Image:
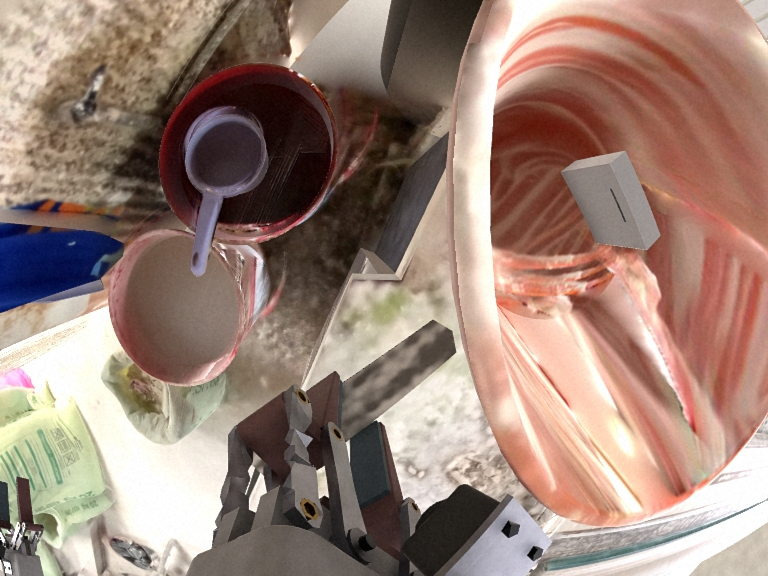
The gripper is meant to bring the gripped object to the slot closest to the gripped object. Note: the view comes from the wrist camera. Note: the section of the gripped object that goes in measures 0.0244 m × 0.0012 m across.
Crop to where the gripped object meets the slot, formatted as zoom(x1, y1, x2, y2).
zoom(270, 40, 700, 470)
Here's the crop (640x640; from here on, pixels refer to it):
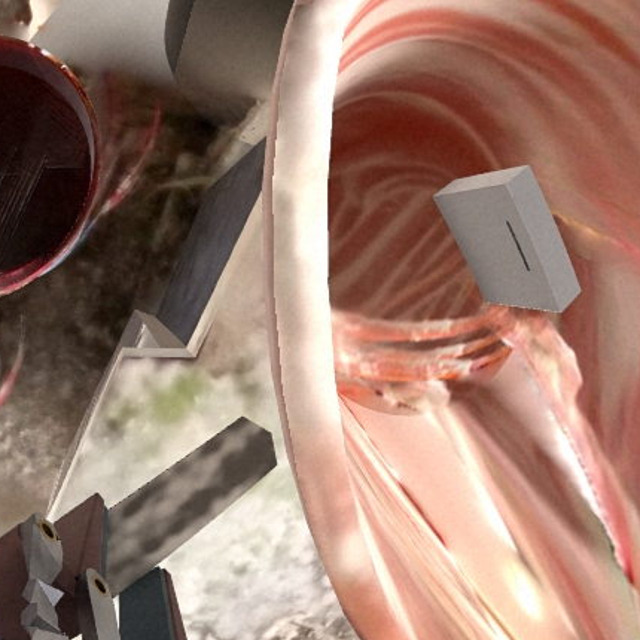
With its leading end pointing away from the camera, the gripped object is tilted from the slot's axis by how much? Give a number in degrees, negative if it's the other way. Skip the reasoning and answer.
5
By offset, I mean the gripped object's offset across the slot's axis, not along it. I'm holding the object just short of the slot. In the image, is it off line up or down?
up
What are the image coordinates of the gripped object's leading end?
(270, 432)
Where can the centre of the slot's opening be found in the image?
(518, 246)
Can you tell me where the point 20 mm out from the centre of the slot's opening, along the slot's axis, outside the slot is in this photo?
(492, 270)
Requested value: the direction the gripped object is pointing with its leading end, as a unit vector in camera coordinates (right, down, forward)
[0.79, -0.60, 0.07]
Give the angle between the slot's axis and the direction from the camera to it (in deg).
52°
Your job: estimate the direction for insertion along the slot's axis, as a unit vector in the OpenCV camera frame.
[0.80, -0.59, -0.02]
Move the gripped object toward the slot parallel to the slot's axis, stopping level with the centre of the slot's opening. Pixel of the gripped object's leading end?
(511, 234)
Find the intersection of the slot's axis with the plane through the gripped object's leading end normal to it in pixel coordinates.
(280, 445)
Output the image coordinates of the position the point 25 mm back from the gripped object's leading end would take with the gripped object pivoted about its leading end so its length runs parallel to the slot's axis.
(216, 472)
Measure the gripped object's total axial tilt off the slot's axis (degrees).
5°
